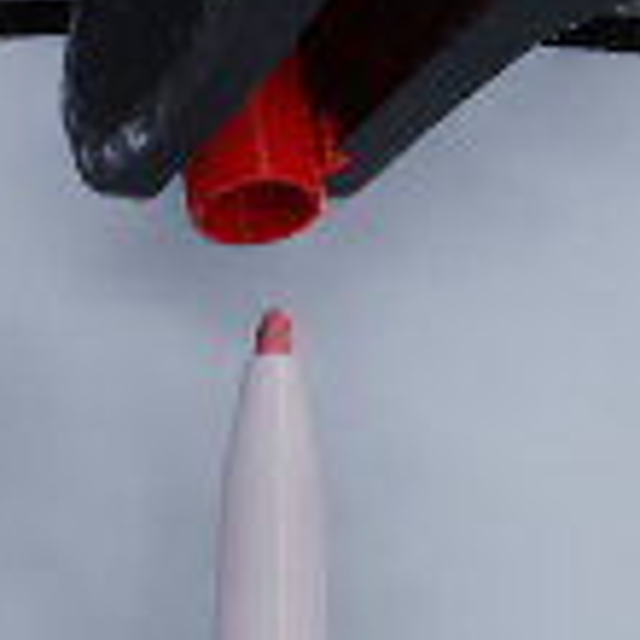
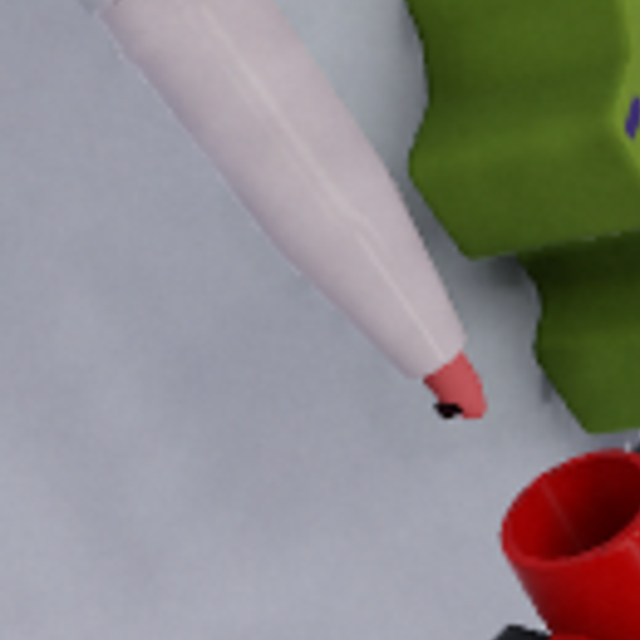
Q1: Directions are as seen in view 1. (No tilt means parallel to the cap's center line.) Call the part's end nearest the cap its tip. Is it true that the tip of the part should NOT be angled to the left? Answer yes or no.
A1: no
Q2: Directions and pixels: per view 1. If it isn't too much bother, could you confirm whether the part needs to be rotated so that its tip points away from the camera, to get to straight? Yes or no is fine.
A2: Yes
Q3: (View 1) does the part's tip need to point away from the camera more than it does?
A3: yes
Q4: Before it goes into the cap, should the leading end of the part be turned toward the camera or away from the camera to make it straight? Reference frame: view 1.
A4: away
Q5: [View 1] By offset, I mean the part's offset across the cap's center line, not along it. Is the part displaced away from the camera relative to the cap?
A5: Yes
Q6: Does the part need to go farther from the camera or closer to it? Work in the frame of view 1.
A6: Closer to the camera, by 2.8 mm.
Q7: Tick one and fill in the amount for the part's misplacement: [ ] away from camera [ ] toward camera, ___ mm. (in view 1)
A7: Away from camera, 2.8 mm
